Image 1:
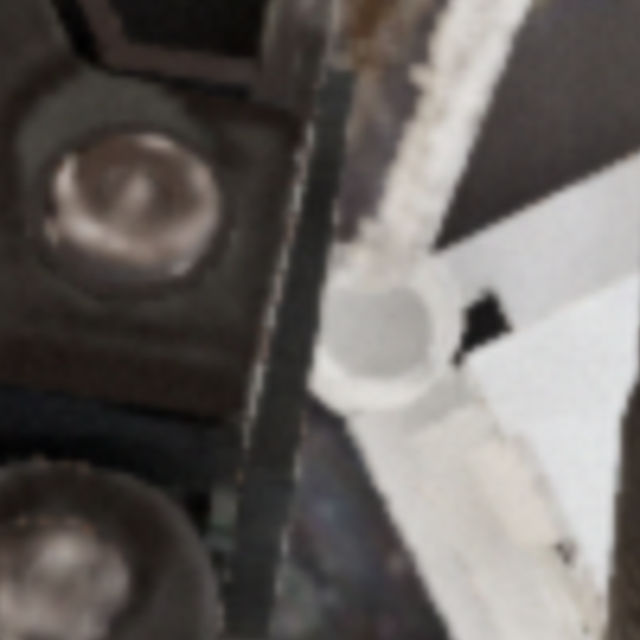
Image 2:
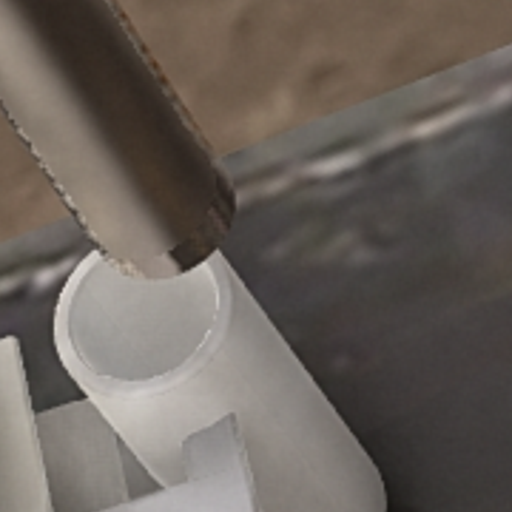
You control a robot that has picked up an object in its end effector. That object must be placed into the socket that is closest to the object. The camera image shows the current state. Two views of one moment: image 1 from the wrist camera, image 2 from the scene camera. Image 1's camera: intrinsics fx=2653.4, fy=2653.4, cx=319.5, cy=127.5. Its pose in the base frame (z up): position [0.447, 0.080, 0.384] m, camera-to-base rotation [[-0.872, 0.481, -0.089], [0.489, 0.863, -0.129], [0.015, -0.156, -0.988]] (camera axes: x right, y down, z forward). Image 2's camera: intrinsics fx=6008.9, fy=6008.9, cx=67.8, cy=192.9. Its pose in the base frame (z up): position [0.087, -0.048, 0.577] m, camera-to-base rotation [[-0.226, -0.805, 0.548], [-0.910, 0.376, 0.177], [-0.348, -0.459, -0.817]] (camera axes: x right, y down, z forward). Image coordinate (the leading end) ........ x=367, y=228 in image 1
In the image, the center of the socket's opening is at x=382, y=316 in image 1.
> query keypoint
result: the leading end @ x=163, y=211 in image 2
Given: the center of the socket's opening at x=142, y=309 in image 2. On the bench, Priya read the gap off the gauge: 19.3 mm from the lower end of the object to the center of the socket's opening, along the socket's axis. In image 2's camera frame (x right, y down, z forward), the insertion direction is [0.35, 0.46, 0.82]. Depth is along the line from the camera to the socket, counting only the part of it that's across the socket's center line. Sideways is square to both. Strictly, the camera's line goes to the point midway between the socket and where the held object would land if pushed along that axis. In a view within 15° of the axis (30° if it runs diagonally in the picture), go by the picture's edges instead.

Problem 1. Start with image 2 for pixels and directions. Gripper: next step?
Shift the object 7.8 mm left and 4.8 mm farther from the camera. Then guide it straight in.
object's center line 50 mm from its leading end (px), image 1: x=386, y=150
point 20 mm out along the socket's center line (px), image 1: x=388, y=302
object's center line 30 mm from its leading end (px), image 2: x=70, y=73
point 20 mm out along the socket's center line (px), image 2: x=76, y=223
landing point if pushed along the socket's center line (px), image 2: x=224, y=295
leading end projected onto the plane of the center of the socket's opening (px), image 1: x=362, y=246
